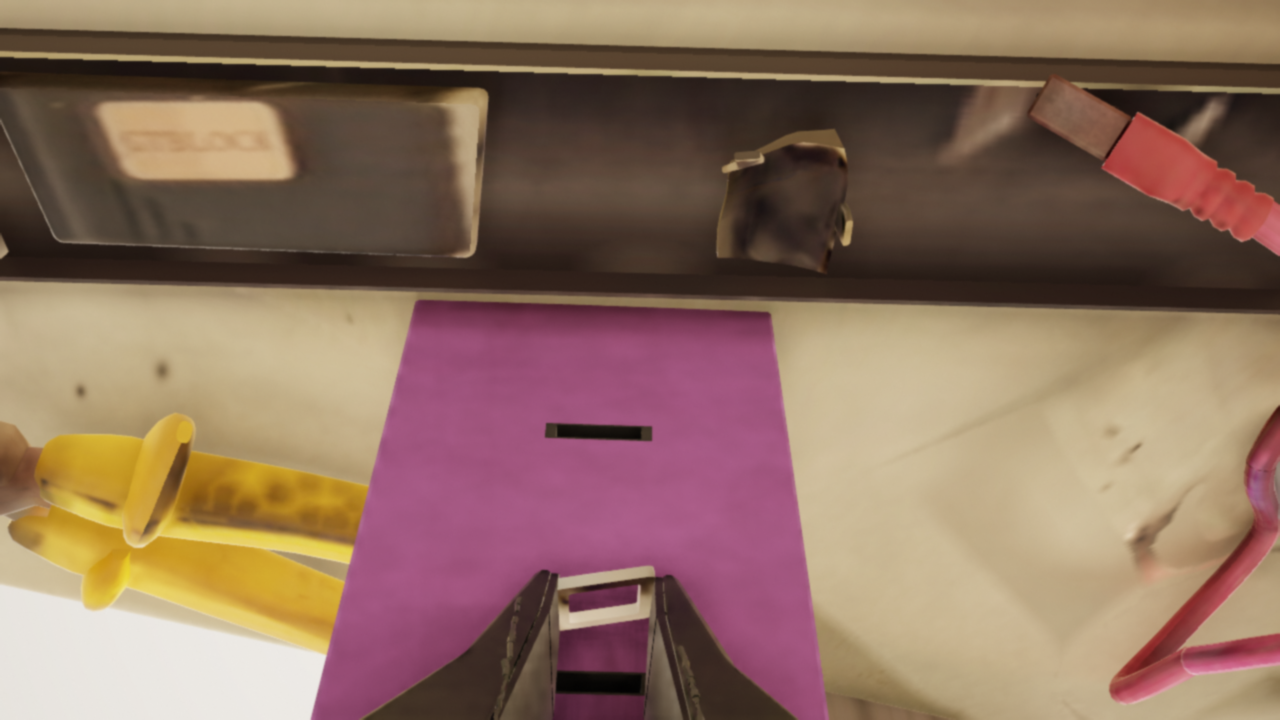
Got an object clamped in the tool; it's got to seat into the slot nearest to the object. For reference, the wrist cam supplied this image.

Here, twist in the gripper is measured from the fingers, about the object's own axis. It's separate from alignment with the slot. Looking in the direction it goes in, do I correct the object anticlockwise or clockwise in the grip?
clockwise
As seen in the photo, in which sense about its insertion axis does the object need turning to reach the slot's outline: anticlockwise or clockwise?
clockwise
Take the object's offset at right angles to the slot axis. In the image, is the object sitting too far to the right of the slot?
Yes
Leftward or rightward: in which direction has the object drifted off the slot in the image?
Rightward
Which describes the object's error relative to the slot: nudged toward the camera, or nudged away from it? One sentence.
It's nudged away from the camera.
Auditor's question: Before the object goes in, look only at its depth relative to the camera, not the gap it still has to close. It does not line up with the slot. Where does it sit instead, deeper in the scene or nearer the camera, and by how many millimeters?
Deeper in the scene, 5.5 mm
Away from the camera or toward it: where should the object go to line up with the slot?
Toward it
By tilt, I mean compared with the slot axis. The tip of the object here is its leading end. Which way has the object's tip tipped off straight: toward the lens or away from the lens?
Away from the lens, by 12°.
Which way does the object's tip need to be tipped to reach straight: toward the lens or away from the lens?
Toward the lens, by 12°.
